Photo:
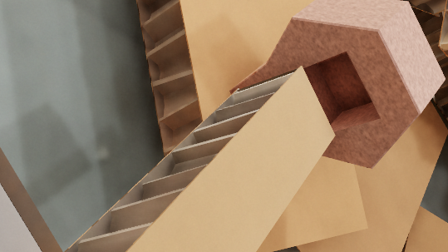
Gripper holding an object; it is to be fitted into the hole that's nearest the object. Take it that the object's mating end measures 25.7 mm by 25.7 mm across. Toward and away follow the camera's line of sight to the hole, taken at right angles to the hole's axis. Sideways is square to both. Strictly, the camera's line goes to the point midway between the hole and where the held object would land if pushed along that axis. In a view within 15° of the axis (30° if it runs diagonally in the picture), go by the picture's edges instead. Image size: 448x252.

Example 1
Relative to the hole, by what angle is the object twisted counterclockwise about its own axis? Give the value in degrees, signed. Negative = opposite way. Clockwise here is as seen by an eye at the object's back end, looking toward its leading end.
-3
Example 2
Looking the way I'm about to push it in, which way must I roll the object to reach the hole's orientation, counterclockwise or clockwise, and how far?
Counterclockwise, 3°.
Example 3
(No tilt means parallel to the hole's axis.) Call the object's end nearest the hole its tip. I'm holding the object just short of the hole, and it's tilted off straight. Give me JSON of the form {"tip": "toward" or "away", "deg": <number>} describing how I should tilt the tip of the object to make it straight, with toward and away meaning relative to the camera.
{"tip": "toward", "deg": 6}
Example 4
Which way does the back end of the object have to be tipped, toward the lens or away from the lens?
Away from the lens
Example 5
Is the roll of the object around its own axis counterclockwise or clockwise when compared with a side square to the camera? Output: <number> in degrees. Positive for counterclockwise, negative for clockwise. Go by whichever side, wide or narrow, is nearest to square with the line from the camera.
-27
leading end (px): [285, 111]
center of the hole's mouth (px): [332, 95]
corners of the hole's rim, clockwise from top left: [287, 74], [346, 51], [380, 118], [320, 136]
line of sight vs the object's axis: 35°
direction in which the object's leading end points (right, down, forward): [0.46, -0.47, 0.75]
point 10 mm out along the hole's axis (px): [320, 108]
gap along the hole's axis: 24 mm
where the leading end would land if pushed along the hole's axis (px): [317, 81]
